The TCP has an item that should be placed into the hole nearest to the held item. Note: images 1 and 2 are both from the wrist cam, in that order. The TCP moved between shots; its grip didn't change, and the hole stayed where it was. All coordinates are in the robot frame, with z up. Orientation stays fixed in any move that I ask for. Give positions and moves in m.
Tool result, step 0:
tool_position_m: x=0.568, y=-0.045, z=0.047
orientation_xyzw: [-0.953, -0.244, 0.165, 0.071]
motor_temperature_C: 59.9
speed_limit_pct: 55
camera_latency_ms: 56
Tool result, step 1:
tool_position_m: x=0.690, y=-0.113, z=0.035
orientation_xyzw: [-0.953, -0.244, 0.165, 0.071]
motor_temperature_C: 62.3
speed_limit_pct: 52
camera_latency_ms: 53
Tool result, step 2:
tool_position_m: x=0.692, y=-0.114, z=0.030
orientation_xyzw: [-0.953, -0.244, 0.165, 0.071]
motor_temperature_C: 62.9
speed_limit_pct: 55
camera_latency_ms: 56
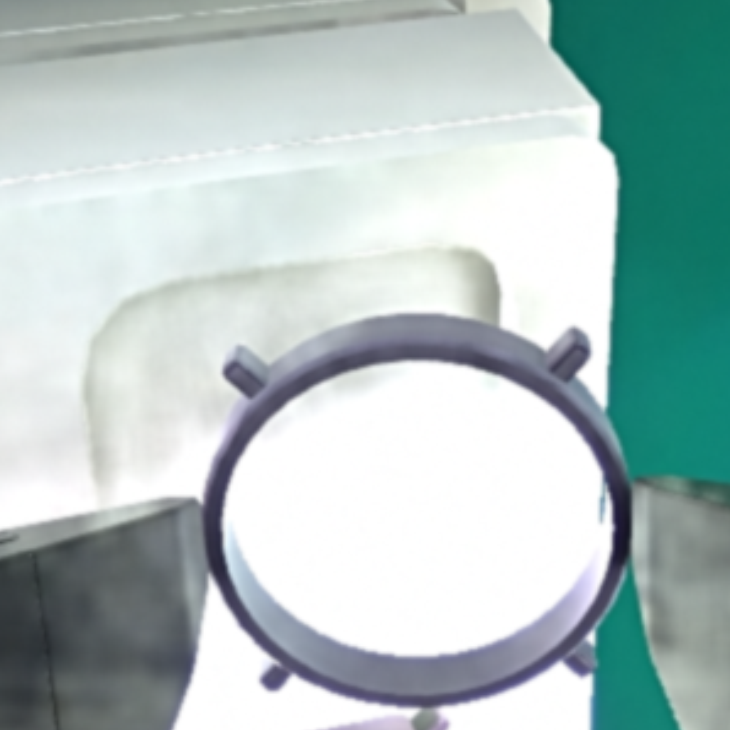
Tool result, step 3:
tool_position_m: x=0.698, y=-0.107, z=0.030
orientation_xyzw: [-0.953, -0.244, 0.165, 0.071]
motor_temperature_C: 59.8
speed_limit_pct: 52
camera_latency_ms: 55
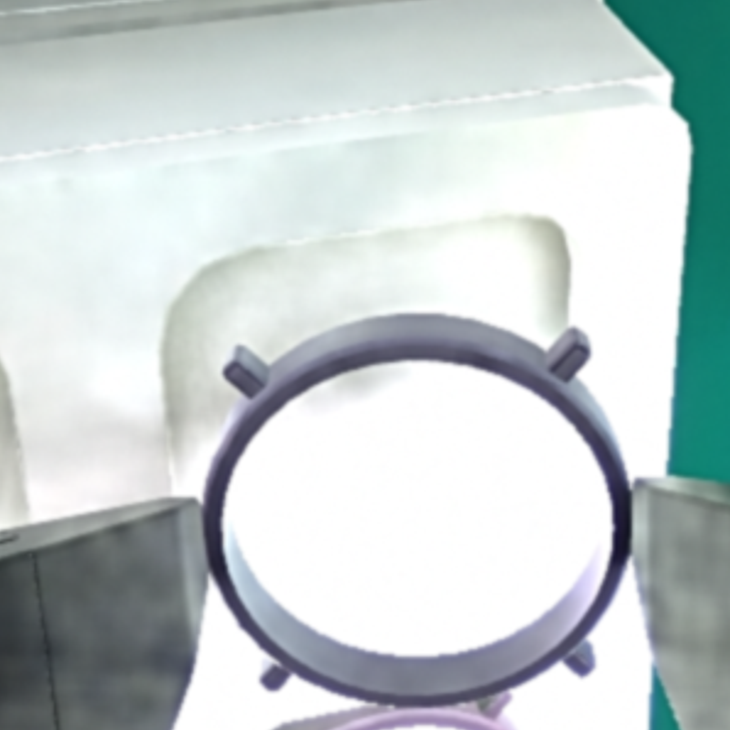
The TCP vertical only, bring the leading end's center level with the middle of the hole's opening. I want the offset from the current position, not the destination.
x=0.000, y=0.000, z=-0.013
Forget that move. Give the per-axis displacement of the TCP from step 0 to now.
x=0.130, y=-0.062, z=-0.017
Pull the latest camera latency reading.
55 ms
